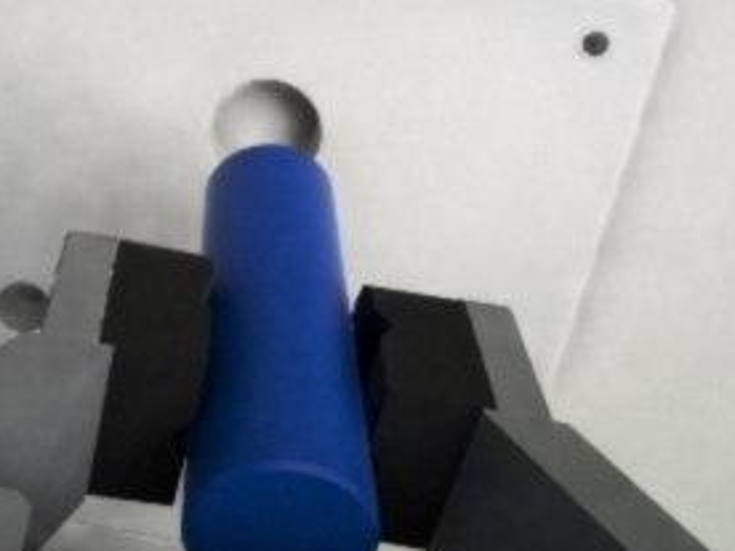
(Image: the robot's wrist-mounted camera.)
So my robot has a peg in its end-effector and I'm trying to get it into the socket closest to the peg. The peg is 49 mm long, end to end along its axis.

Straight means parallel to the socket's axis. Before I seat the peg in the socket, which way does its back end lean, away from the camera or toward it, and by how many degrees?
Away from the camera, by 9 degrees.
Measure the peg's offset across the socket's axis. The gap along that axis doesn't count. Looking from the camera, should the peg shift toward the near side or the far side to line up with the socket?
Far side
